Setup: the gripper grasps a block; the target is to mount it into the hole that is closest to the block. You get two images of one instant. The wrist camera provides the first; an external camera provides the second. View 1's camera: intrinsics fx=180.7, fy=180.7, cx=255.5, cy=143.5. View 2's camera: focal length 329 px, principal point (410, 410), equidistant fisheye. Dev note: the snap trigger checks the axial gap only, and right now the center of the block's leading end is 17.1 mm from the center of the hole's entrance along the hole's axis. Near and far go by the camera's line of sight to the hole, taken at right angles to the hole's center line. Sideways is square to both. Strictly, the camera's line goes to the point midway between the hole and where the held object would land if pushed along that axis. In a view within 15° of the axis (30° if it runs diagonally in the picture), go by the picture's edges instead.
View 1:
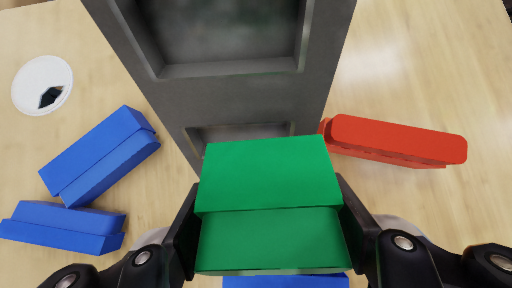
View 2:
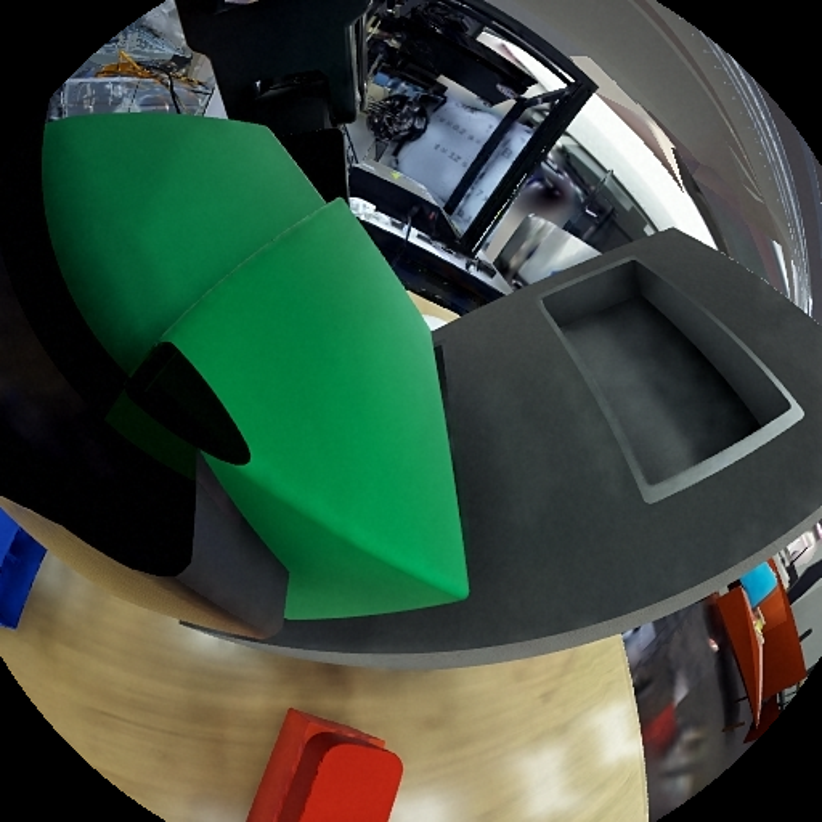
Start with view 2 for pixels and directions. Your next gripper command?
Roll the block 3° clockwise, as seen from its tail end. Shift the block 3.3 mm up in the image and 18.2 mm away from the camera. Then slide it straight in.
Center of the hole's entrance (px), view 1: (240, 142)
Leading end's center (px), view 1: (265, 155)
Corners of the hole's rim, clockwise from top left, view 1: (183, 127), (291, 122), (286, 154), (200, 158)
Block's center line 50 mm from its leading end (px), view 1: (270, 249)
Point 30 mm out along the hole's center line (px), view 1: (238, 181)
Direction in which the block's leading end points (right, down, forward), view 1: [-0.01, -0.78, 0.63]
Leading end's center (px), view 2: (370, 445)
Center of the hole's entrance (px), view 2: (389, 443)
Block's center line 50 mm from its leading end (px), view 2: (169, 228)
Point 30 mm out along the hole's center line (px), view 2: (313, 364)
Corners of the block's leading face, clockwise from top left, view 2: (331, 379), (429, 326), (470, 598), (287, 620)
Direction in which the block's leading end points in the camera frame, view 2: [0.50, 0.62, 0.60]
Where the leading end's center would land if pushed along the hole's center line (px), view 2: (416, 488)
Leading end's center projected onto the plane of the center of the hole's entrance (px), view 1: (263, 133)

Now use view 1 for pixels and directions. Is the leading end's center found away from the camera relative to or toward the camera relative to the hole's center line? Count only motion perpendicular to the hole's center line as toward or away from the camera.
Toward

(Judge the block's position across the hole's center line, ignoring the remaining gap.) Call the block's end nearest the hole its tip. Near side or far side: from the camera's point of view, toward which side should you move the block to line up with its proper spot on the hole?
Far side
